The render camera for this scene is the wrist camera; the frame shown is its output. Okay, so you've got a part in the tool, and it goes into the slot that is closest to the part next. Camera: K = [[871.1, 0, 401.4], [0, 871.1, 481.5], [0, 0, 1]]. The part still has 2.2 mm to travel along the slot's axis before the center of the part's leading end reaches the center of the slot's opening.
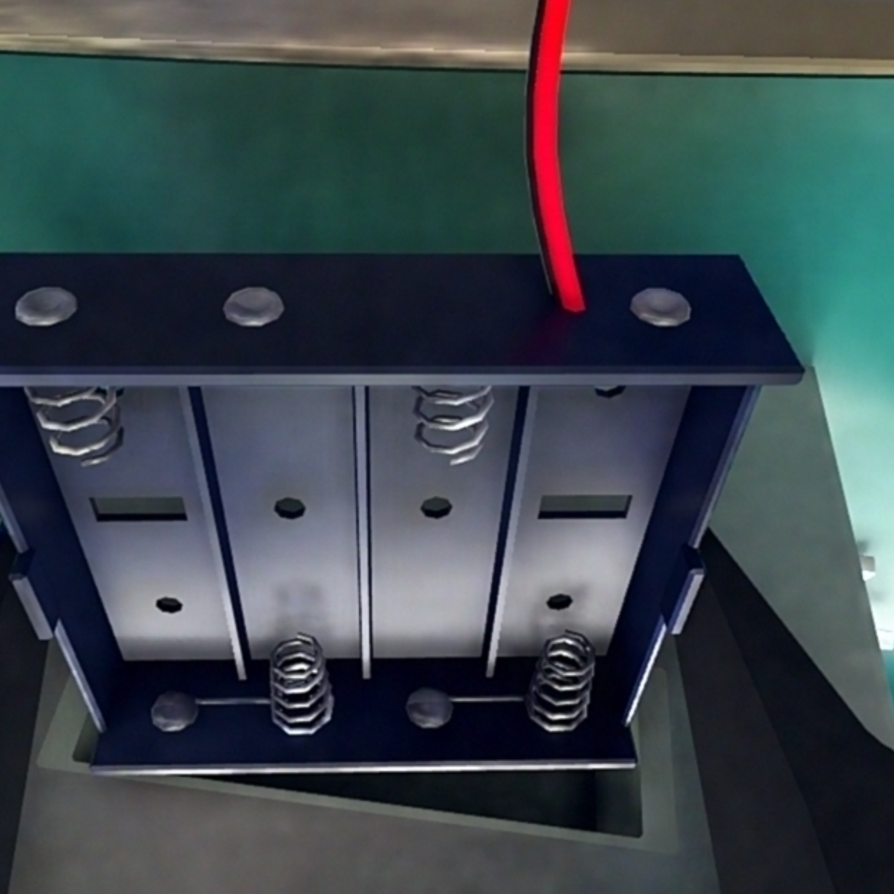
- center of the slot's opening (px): (364, 715)
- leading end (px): (366, 714)
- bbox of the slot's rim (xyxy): [70, 608, 643, 838]
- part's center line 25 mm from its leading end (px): (363, 586)
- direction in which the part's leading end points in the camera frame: [-0.02, 0.71, 0.71]
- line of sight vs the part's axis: 30°
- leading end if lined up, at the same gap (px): (364, 708)
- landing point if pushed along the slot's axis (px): (366, 721)
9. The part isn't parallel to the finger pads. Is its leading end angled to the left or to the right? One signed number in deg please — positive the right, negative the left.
0
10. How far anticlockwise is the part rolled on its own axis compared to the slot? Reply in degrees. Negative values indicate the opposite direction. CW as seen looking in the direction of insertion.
+8
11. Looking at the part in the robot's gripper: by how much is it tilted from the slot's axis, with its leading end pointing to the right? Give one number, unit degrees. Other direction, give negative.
0
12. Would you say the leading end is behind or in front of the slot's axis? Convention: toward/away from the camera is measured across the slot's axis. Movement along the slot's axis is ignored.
in front
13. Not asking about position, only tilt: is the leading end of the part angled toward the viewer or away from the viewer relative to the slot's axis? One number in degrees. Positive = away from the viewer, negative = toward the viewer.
-7
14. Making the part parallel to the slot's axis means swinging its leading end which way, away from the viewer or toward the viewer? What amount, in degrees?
7° away
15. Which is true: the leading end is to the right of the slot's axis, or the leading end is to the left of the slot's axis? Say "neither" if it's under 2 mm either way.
neither
